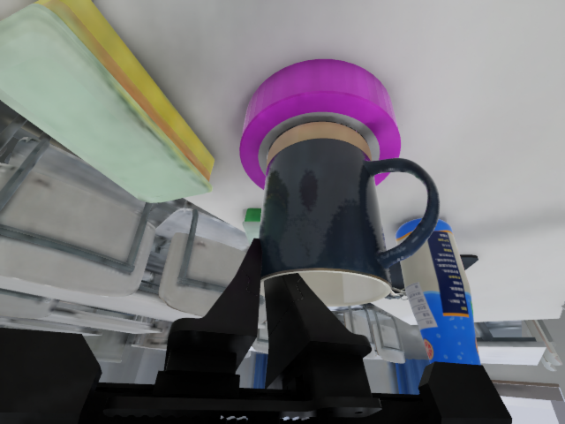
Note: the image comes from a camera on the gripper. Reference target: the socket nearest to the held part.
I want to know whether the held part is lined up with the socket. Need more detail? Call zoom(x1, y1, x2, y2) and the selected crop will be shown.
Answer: zoom(140, 60, 450, 370)
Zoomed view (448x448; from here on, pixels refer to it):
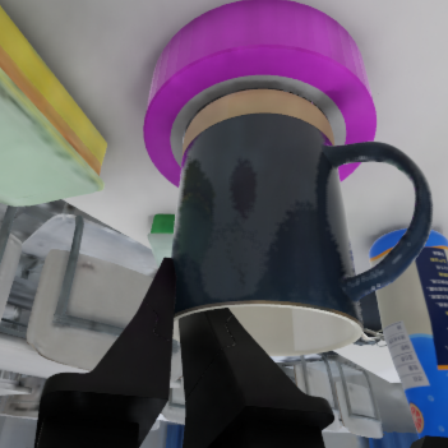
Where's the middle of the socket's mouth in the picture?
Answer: x=255, y=147
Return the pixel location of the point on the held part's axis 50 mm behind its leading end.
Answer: x=258, y=222
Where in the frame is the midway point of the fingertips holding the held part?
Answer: x=178, y=264
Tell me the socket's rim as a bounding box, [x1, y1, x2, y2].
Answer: [182, 87, 332, 190]
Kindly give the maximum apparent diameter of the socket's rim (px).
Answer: 149 px
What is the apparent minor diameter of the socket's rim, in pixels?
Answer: 102 px
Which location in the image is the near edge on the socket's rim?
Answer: x=254, y=87
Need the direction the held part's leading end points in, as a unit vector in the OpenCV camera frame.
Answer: [0.05, -0.86, 0.51]
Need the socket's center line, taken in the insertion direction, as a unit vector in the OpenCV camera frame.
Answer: [0.06, -0.85, 0.53]
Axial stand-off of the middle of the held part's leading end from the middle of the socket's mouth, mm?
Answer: 5.0 mm
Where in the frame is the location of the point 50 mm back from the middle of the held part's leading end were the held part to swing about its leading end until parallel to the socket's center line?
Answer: x=258, y=222
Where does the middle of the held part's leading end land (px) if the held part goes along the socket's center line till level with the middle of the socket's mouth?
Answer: x=256, y=135
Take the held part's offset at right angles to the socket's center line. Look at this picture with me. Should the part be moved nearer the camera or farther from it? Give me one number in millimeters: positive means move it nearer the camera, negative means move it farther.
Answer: -9.0 mm
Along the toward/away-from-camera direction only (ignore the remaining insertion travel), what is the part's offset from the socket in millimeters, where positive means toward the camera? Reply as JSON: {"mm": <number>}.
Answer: {"mm": 9.0}
